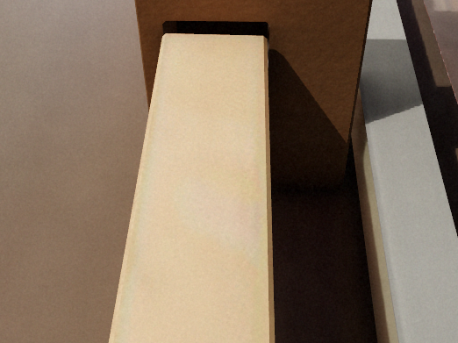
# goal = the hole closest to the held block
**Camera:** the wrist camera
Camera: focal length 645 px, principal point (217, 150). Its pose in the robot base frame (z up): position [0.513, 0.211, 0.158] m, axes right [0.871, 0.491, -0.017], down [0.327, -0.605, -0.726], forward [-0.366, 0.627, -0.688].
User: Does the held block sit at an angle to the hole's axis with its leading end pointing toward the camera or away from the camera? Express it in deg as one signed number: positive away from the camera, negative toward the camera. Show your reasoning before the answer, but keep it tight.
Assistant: If it were straight, the held block would be seen about 37° from end-on
It's seen about 38° from end-on
Its tail end leans 38 - 37 = 1° away from the camera, so its leading end points toward the camera
So: -1
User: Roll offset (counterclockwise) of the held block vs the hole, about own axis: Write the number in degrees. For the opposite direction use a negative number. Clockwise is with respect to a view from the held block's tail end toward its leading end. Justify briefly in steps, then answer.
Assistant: Across its leading end, its midline runs from (165, 74) to (264, 76)
Matched to the hole, that would run from (165, 75) to (264, 75)
So it's rolled about 1° clockwise
So: -1
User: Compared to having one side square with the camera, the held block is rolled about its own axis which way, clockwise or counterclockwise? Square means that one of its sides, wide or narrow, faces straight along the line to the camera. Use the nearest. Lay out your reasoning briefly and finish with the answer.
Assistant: Across its leading end, its midline runs from (165, 74) to (264, 76)
Square to the camera, that would run from (165, 71) to (264, 78)
So it's rolled about 3° counterclockwise
So: Counterclockwise
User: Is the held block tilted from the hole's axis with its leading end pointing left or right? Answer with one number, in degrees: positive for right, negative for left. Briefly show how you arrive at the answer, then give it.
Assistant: Leading end at (214, 75)
50 mm back along its center line: (207, 184)
If it were straight, that would be at (204, 182)
The difference has a component of 2.9 px right
At about 3.55 px/mm, that's 2.9 / 3.55 = 0.8 mm
Its tail end leans asin(0.8 / 50) = 1° that way, so its leading end points left
So: -1
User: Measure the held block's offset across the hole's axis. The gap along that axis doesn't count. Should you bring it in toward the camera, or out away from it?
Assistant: In toward the camera
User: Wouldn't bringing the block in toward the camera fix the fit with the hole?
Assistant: Yes
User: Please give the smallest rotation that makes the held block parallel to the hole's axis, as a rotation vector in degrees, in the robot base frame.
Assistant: [-1, 0, -1]
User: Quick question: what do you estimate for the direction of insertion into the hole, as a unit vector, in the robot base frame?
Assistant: [-0.44, 0.90, 0.00]
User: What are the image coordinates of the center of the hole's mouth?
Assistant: (217, 66)
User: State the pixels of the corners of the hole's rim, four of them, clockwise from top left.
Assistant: (162, 20), (269, 21), (266, 106), (170, 105)
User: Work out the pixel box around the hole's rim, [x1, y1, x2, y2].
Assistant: [162, 20, 269, 106]
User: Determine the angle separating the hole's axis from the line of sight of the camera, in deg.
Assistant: 36°
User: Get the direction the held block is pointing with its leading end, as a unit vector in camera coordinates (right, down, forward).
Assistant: [0.04, -0.70, 0.71]
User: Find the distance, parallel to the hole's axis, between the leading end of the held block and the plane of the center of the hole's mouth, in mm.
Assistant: 2.6 mm
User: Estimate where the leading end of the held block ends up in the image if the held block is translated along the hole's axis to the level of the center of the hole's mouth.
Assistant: (215, 70)
